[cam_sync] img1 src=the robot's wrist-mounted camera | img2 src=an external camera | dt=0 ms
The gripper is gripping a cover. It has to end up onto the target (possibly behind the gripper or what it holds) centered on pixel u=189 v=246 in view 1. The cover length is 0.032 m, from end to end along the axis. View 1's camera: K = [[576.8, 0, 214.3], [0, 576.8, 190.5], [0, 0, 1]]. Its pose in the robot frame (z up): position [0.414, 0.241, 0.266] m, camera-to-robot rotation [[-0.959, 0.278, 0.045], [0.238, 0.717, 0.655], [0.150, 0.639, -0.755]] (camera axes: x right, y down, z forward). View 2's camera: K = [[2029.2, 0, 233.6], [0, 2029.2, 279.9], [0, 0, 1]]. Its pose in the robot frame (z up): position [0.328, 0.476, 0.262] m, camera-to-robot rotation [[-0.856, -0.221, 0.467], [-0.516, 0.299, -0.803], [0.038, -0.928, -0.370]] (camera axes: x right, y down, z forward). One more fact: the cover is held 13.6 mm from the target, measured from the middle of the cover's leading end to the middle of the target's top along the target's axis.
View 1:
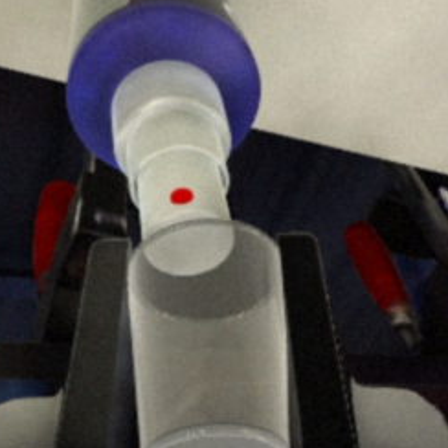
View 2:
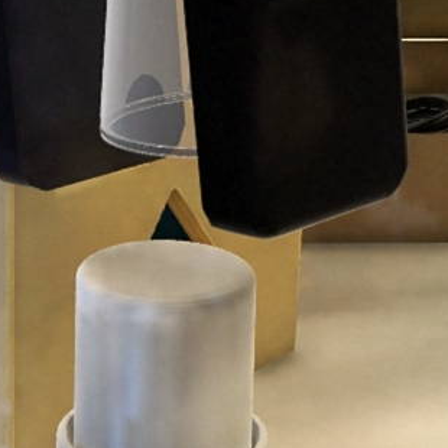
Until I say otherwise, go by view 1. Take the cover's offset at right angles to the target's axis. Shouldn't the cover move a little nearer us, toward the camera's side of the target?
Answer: No
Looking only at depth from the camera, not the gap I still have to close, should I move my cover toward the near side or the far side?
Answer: Toward the far side.
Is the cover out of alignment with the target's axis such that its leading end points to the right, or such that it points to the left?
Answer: Right
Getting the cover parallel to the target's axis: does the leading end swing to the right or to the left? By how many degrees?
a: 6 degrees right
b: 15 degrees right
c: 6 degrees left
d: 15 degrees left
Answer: c
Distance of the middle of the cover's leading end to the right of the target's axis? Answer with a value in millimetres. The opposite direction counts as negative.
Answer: 2
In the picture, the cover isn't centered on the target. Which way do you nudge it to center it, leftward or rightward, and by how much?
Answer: Leftward, 2 mm
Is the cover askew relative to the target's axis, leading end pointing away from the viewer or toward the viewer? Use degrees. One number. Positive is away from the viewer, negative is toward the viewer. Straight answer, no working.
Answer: 0
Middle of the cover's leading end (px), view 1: (206, 273)
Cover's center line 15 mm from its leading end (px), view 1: (210, 352)
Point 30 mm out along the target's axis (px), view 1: (213, 387)
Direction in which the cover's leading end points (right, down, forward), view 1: [-0.05, -0.66, 0.75]
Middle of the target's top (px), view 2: (166, 268)
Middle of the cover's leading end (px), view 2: (232, 125)
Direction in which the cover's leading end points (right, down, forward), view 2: [0.04, 0.95, 0.31]
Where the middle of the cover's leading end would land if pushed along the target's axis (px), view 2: (227, 256)
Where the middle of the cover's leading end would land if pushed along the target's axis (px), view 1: (195, 218)
